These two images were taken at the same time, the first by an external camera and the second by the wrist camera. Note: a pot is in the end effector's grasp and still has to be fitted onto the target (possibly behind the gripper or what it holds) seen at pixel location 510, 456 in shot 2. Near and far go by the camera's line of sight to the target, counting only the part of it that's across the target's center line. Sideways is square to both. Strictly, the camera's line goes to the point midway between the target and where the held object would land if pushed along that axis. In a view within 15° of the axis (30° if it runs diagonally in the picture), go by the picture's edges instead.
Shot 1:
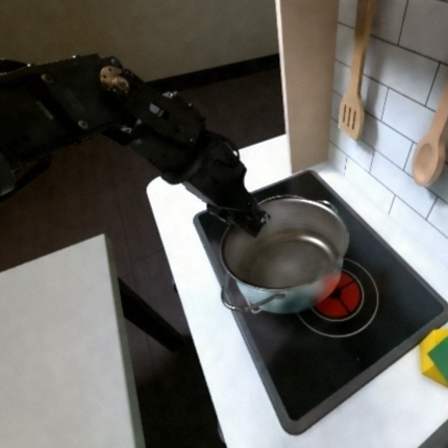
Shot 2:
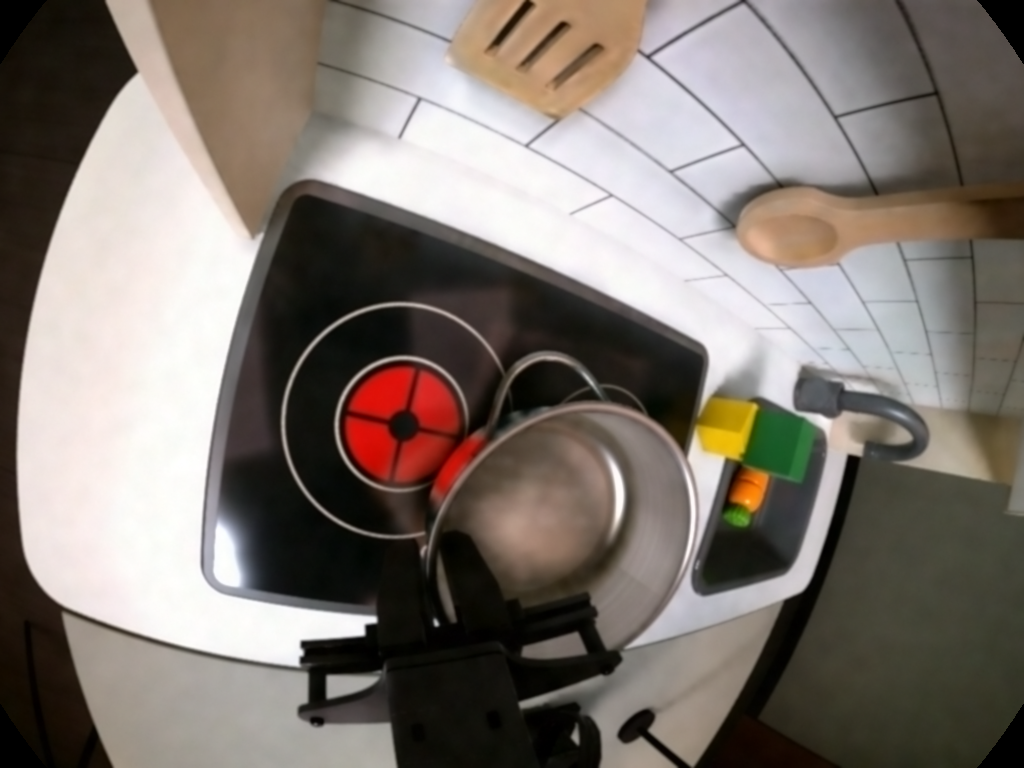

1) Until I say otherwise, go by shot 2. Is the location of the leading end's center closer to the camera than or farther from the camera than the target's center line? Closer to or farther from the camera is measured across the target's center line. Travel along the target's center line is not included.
Farther
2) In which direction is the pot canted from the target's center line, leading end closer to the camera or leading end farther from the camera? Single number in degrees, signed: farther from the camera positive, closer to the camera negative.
8
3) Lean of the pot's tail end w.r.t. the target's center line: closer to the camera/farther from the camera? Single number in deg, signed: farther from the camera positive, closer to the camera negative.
-8
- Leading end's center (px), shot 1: (290, 270)
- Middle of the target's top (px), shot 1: (303, 255)
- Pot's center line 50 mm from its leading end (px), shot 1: (284, 237)
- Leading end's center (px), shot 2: (533, 515)
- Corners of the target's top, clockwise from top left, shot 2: (297, 189), (705, 356), (637, 600), (213, 582)
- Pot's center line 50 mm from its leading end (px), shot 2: (581, 555)
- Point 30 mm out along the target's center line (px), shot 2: (541, 472)
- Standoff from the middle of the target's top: 11 mm
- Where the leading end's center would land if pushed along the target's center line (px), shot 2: (522, 508)
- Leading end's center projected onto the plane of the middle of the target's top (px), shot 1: (290, 275)
